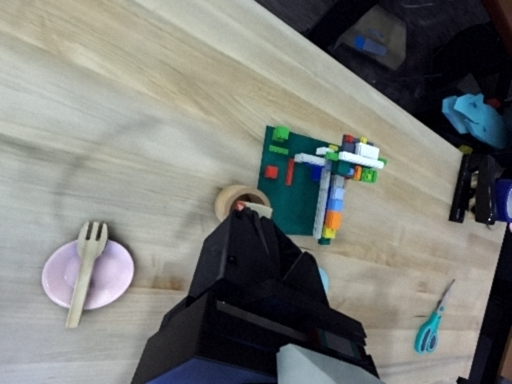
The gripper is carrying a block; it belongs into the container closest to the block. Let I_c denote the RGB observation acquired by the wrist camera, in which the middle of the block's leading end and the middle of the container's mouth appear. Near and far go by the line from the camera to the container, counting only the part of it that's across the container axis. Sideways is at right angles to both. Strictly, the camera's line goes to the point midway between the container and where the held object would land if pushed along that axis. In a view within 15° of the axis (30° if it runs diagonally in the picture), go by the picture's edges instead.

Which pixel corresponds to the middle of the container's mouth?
(248, 212)

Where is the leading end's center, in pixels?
(247, 215)

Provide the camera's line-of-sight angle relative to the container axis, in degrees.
22°

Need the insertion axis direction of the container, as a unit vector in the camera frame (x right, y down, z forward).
[-0.36, -0.08, 0.93]

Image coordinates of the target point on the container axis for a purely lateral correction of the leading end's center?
(248, 213)

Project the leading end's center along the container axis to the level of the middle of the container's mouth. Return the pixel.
(246, 214)

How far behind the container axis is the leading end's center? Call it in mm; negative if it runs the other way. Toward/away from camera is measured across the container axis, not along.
0

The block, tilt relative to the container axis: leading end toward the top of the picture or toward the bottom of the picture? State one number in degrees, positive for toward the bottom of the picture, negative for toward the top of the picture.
0
